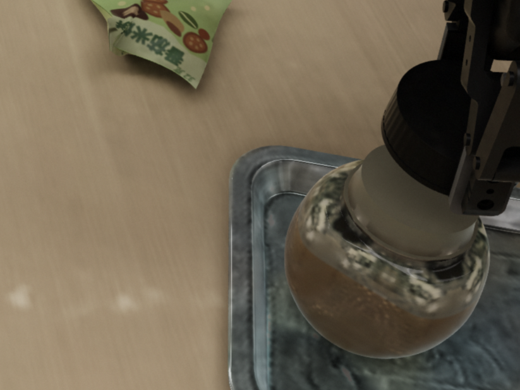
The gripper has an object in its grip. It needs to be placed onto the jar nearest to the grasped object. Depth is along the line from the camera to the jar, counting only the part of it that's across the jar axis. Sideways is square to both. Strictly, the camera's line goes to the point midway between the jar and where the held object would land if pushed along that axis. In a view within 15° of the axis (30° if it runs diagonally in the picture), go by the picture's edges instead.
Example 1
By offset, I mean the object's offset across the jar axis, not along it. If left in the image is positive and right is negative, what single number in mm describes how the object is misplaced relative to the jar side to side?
-2.9 mm
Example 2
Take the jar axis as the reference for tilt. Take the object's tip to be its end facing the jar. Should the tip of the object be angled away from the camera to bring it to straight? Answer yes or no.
no
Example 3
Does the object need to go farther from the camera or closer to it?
Closer to the camera, by 3.6 mm.
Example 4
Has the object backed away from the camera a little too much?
Yes
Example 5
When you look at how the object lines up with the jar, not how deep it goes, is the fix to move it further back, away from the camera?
No
